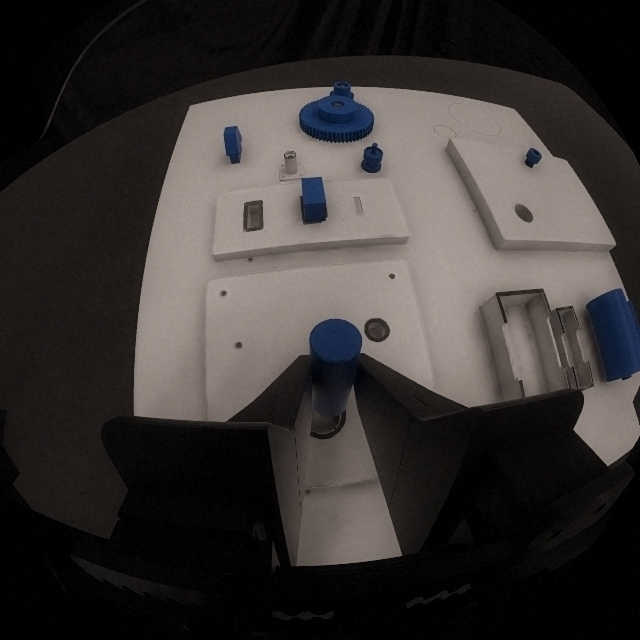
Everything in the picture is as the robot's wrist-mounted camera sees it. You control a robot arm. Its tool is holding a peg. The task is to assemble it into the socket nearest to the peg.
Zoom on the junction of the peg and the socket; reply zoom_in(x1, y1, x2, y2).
zoom_in(270, 320, 410, 460)
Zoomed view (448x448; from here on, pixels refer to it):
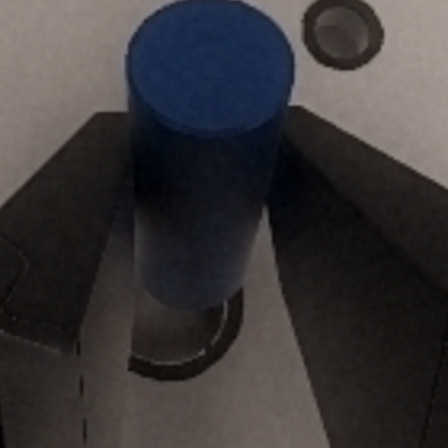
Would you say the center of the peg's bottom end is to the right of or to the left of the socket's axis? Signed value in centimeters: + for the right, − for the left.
+0.3
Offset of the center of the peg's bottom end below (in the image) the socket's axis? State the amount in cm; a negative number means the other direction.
-0.7
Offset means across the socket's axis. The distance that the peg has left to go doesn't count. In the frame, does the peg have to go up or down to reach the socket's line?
It has to go down in the frame.
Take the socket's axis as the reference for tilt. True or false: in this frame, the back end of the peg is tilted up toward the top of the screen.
True
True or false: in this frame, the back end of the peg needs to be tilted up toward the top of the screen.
False
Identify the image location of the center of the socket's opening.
(167, 305)
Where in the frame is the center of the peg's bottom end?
(191, 257)
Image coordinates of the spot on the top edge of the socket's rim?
(167, 246)
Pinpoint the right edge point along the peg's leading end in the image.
(249, 256)
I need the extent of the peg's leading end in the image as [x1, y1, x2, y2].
[133, 204, 249, 311]
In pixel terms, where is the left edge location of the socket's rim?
(107, 305)
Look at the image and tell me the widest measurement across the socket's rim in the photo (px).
120
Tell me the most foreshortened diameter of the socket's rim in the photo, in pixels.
116
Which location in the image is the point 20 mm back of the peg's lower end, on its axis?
(197, 195)
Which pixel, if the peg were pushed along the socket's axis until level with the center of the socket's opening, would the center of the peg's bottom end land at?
(190, 260)
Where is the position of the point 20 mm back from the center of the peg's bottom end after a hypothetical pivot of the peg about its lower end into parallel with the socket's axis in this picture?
(197, 243)
